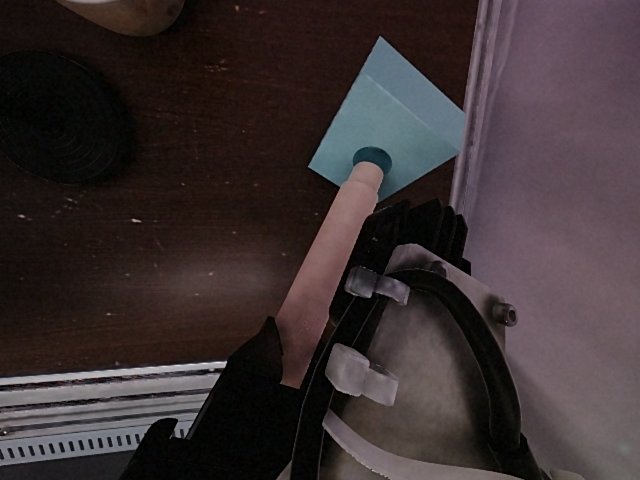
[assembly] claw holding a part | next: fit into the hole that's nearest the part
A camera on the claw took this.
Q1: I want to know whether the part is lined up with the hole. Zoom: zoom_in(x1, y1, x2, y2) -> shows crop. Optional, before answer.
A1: zoom_in(240, 70, 460, 290)
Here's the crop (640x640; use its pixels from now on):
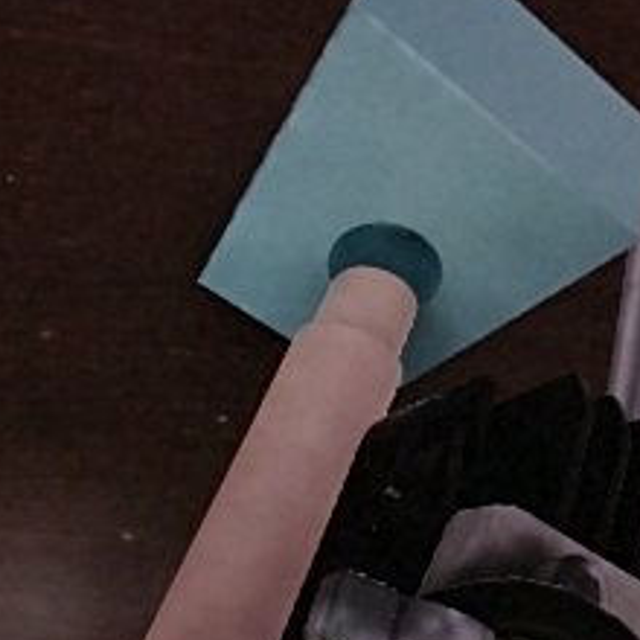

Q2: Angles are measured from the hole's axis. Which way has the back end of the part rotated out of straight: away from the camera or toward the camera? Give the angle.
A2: Away from the camera, 11°

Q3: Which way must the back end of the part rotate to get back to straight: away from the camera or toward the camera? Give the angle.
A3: Toward the camera, 11°

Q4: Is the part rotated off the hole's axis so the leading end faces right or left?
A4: Right

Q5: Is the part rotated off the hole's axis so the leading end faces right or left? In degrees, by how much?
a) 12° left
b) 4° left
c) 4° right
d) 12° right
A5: c

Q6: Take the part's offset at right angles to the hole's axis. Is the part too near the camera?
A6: No

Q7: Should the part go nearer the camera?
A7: Yes

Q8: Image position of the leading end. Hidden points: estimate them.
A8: (375,294)

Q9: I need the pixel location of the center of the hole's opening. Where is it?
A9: (382,272)

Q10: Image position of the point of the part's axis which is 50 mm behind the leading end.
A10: (305,450)

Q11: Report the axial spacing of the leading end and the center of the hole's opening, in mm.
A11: 5.1 mm

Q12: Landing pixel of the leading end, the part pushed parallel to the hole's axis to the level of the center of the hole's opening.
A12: (380,281)
